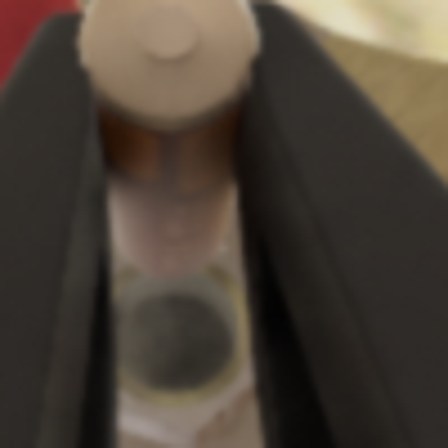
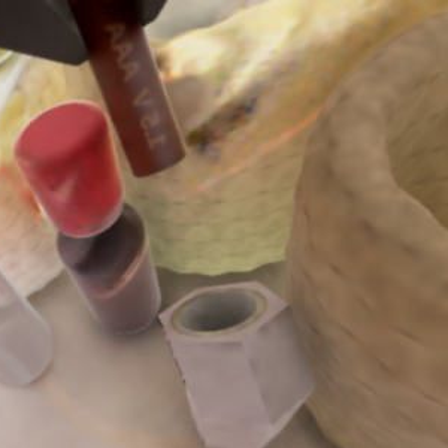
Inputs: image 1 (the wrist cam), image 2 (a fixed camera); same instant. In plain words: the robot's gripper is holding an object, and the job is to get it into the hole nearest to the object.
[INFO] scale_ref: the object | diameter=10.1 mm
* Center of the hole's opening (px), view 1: (173, 328)
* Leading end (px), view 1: (169, 225)
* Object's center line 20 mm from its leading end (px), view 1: (169, 160)
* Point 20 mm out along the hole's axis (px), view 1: (173, 288)
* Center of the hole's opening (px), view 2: (215, 310)
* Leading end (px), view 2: (160, 167)
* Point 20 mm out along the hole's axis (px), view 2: (182, 222)
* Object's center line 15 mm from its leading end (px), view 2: (131, 89)
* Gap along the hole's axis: 30.9 mm
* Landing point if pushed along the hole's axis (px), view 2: (211, 303)
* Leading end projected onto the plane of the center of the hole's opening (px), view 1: (170, 301)

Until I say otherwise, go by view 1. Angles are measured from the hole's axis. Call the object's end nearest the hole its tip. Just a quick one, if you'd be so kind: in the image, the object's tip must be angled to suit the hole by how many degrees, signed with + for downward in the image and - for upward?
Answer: +2°

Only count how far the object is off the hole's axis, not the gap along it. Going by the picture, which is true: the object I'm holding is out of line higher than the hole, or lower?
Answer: higher

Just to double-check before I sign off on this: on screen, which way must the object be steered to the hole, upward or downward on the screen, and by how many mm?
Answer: Downward, 3.2 mm

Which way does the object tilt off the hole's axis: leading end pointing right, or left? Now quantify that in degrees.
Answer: 0°

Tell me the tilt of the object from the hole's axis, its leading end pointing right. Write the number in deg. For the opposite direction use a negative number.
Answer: 0

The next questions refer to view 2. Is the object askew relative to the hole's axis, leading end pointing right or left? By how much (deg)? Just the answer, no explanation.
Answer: 0°
